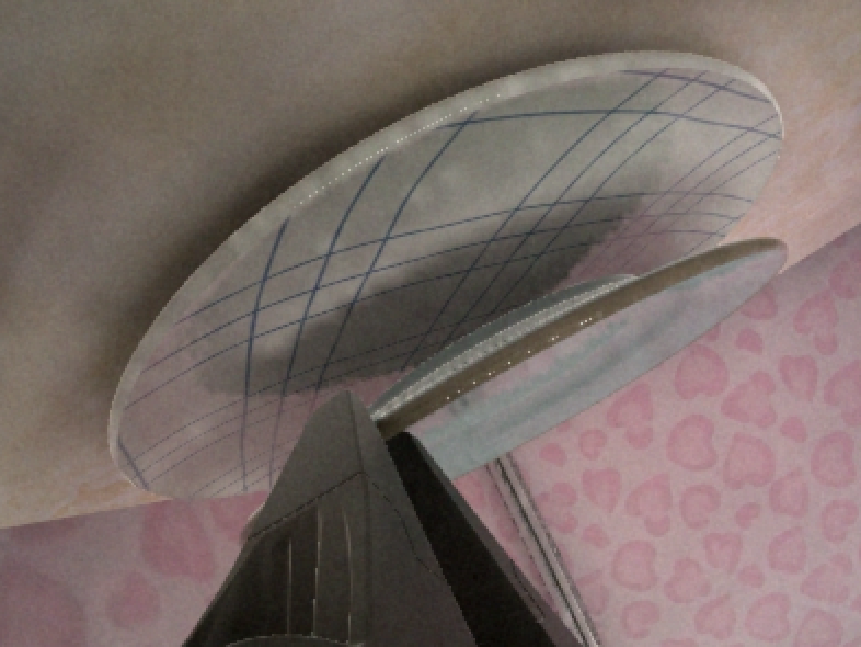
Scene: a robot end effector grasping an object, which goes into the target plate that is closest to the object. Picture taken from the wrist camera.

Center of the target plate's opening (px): (481, 343)
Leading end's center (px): (498, 369)
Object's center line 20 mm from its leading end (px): (523, 415)
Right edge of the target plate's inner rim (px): (753, 199)
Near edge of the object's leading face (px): (475, 328)
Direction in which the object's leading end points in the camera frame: [-0.45, -0.87, 0.19]
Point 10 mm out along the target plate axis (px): (494, 368)
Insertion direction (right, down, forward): [-0.44, -0.88, 0.18]
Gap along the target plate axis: 7.7 mm
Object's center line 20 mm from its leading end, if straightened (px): (522, 415)
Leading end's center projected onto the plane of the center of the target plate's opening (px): (488, 352)

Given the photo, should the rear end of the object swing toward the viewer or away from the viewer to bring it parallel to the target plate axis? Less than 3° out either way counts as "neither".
neither

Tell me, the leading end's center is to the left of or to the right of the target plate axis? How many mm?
Right, 0.9 mm

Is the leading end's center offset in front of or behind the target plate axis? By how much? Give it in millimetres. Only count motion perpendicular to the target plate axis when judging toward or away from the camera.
Hard to tell from this view: probably between 7.0 mm behind and 21.0 mm behind. I'd look again from closer, or from another side.
